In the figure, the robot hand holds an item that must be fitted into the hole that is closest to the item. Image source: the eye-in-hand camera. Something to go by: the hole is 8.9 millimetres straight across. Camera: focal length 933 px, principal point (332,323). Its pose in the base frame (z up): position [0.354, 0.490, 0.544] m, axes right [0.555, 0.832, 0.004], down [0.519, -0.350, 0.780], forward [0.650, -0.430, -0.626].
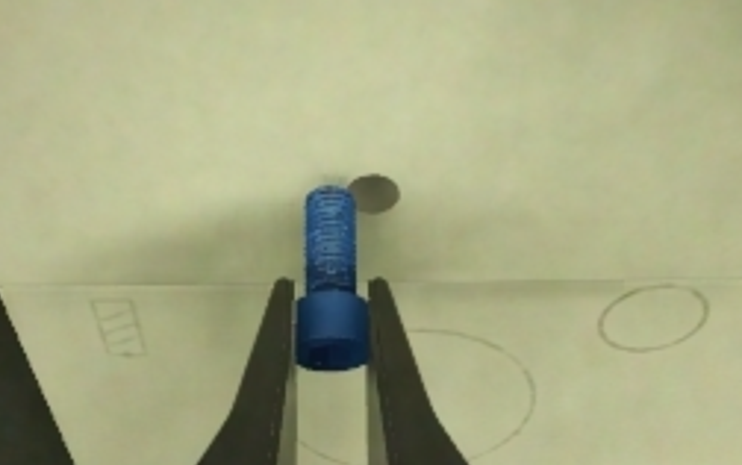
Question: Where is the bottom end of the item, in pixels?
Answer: (330,200)
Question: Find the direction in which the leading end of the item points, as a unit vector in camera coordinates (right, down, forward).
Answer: [-0.02, -0.89, 0.46]
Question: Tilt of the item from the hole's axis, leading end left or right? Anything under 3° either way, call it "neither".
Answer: neither
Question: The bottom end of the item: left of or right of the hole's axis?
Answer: Left
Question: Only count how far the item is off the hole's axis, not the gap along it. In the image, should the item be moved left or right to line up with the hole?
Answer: Right
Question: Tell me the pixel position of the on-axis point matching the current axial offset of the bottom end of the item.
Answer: (372,204)
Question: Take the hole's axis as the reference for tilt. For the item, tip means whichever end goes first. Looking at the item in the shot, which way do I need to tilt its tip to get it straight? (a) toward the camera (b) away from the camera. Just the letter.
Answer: b
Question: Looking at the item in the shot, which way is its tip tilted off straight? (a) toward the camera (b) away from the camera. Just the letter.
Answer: a
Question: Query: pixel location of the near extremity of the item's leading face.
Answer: (329,185)
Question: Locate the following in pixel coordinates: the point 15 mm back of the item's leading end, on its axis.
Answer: (331,278)
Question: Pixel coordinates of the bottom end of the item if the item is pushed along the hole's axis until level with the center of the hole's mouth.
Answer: (329,191)
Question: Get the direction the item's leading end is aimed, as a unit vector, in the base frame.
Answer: [-0.17, 0.10, -0.98]
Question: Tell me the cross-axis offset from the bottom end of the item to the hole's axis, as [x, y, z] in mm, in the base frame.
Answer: [4.8, 5.3, 0.0]
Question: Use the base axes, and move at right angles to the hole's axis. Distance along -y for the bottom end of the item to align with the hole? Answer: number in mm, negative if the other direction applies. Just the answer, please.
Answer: -5.3
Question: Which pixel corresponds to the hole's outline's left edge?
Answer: (345,196)
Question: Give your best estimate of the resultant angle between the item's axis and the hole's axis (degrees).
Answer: 11
